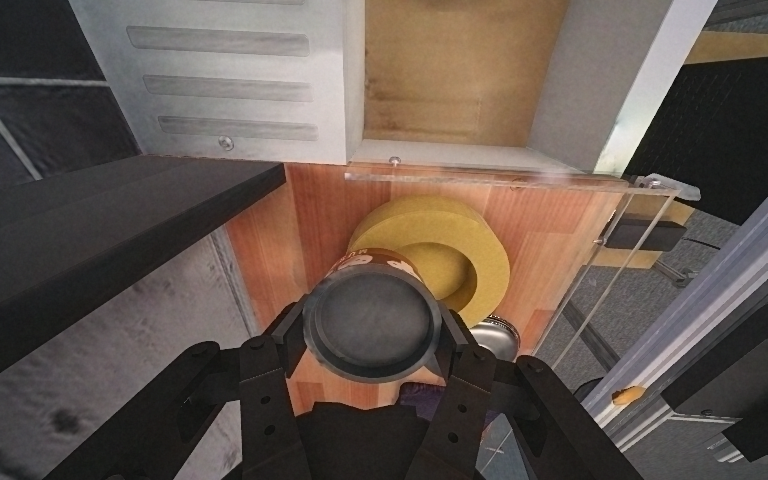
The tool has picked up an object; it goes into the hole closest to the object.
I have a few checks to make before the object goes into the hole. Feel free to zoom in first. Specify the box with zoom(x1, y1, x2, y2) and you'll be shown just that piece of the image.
zoom(180, 90, 570, 480)
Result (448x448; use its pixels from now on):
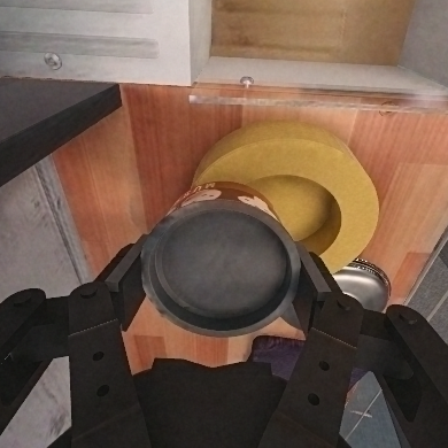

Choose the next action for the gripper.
Tilt the object's tail end 2 degrees left and 14 degrees away from the camera, pivoting on its leading end. Shift the object 29.7 mm right and 1.5 mm away from the camera. Then slide it straight in.
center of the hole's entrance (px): [279, 226]
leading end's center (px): [223, 236]
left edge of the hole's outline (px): [219, 226]
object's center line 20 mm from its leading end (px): [221, 259]
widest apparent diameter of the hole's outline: 123 px
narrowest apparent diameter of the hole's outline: 92 px
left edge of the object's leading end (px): [164, 237]
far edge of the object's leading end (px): [226, 285]
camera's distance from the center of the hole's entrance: 15.8 cm
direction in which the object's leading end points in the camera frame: [0.02, -0.30, 0.95]
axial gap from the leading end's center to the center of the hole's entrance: 9.1 mm
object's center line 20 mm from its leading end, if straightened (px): [220, 267]
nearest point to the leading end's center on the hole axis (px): [281, 238]
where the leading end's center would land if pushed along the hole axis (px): [224, 224]
